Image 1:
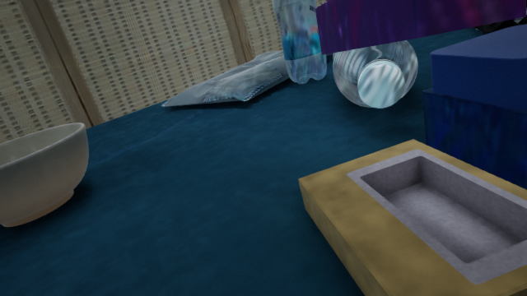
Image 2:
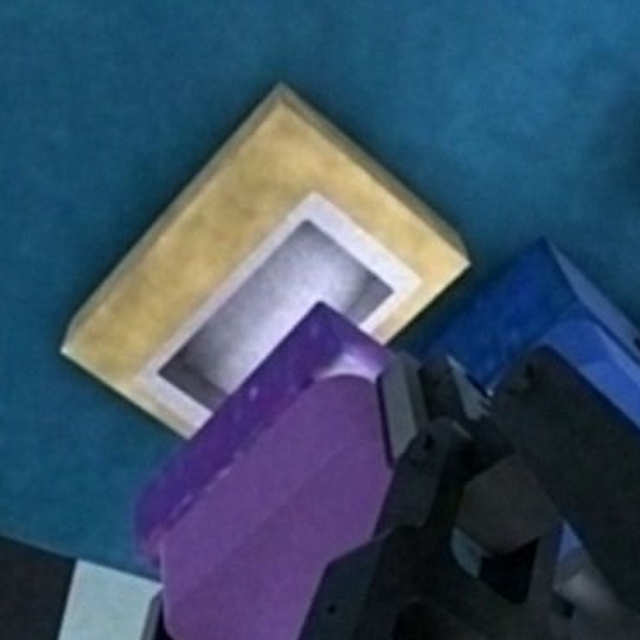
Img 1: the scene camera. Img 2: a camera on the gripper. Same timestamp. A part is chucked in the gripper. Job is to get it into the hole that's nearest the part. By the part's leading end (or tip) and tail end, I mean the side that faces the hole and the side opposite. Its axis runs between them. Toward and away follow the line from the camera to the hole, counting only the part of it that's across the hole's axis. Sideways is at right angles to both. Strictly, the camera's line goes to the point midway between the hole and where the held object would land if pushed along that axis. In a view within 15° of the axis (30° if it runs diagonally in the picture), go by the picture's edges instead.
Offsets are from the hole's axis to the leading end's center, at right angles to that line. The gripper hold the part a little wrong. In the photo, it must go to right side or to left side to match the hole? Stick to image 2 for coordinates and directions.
Left side
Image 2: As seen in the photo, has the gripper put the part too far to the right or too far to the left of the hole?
It has put it too far to the right.
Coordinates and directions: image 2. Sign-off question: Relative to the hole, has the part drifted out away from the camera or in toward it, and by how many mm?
In toward the camera, 8.8 mm
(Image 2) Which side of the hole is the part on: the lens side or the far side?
the lens side
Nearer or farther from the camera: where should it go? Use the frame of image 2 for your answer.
farther
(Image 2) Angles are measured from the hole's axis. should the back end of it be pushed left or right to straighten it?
left
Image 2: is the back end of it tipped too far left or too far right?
right
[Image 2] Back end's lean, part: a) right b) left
a
